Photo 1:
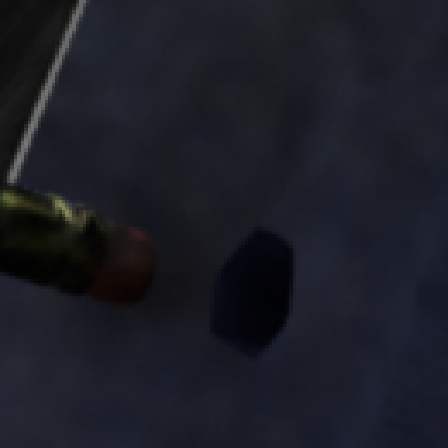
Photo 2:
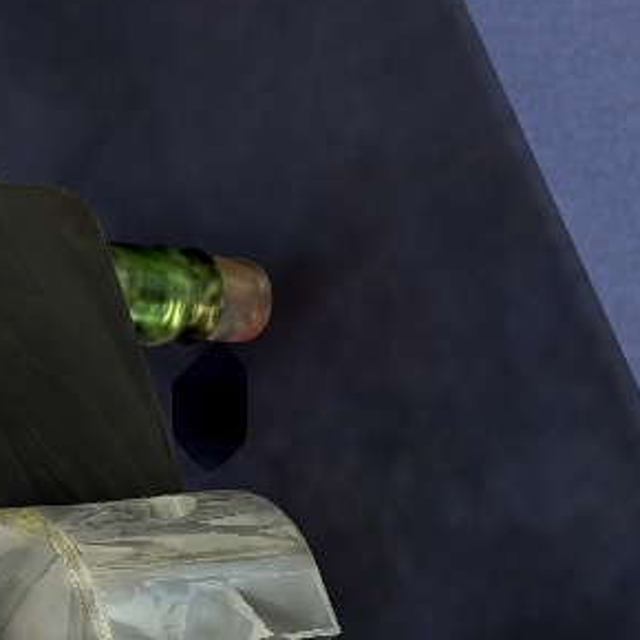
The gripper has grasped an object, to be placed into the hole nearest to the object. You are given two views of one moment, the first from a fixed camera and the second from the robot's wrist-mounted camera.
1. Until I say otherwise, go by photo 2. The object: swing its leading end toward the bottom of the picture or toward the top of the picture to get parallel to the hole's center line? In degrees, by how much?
0°
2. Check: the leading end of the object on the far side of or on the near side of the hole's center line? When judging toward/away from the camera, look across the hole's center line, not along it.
Near side
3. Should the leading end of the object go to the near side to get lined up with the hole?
No
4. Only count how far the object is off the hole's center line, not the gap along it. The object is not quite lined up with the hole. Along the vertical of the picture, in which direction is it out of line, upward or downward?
Upward
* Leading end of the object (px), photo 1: (137, 272)
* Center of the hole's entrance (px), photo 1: (251, 298)
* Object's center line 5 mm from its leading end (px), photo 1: (84, 255)
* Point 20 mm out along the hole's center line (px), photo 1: (36, 231)
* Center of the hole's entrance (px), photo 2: (208, 403)
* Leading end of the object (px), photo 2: (250, 301)
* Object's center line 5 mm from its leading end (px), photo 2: (198, 297)
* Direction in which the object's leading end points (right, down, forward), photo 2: [0.79, 0.06, 0.61]
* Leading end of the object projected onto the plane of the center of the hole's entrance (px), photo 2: (279, 303)
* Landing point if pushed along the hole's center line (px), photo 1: (167, 281)
